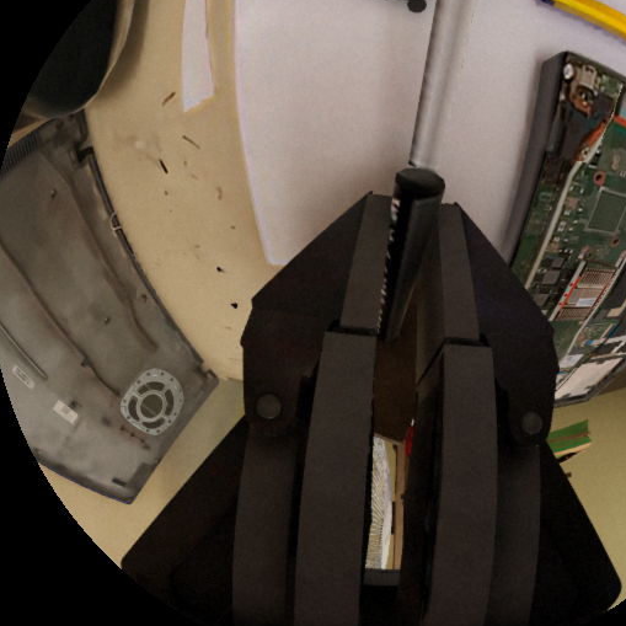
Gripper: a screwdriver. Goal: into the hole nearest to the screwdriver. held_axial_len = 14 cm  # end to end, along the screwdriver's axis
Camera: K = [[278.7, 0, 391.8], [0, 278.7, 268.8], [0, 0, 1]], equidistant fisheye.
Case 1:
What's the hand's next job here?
It's lined up and straight, so slide it straight in.
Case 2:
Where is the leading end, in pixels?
[386, 329]
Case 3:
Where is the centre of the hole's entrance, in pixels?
[387, 329]
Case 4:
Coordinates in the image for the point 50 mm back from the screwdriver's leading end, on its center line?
[405, 244]
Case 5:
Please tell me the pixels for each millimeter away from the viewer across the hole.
2.2
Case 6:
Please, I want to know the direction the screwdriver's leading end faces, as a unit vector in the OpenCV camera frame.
[-0.11, 0.62, 0.78]
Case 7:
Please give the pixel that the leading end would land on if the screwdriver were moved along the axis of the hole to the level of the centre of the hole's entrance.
[386, 330]
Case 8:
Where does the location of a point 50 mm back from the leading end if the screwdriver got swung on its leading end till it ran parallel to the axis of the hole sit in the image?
[401, 247]
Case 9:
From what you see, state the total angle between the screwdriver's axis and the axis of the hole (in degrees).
1.8 degrees
